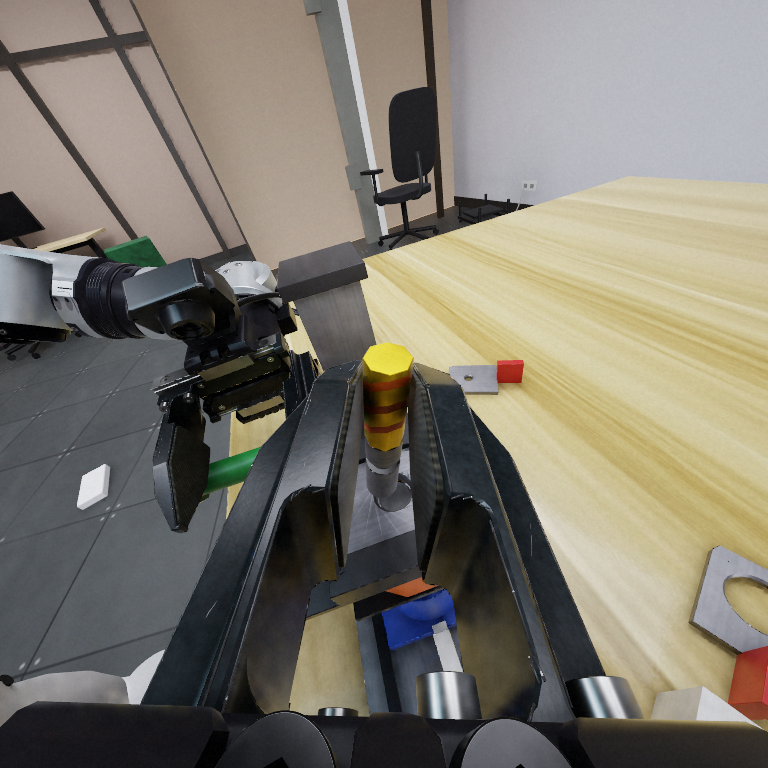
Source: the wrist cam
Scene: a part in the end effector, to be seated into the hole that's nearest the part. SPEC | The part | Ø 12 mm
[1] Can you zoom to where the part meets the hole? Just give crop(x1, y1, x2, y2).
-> crop(300, 370, 460, 530)
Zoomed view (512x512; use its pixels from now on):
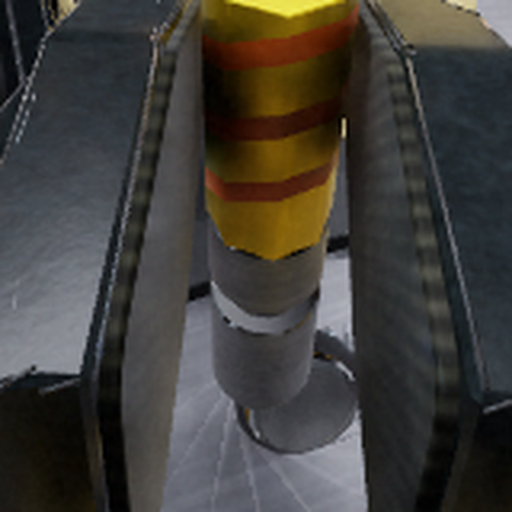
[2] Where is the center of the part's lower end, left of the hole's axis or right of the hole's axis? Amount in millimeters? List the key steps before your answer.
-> Bottom at (260, 371), hole at (296, 388)
Gap along the axis ≈ 8.2 mm
Pushed straight in, it lands at (273, 404)
Its miss has a component of 27.2 px left
Scale that way ≈ 7.78 px/mm
Offset = 27.2 / 7.78 = 3.5 mm
So: 3.5 mm left
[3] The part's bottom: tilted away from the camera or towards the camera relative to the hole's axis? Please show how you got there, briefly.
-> Bottom at (260, 371)
50 mm back along its center line: (275, 102)
If it were straight, that would be at (145, 83)
The difference has a component of 51.2 px towards the camera
At about 7.66 px/mm, that's 51.2 / 7.66 = 6.7 mm
Its upper end leans asin(6.7 / 50) = 8° that way, so its bottom points away from the camera
So: away
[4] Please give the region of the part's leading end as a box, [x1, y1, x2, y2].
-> [216, 330, 305, 415]
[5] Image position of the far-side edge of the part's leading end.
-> (247, 332)
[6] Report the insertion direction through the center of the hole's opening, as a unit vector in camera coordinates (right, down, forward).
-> [0.20, 0.74, 0.65]
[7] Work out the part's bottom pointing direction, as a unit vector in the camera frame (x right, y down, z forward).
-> [-0.03, 0.71, 0.71]
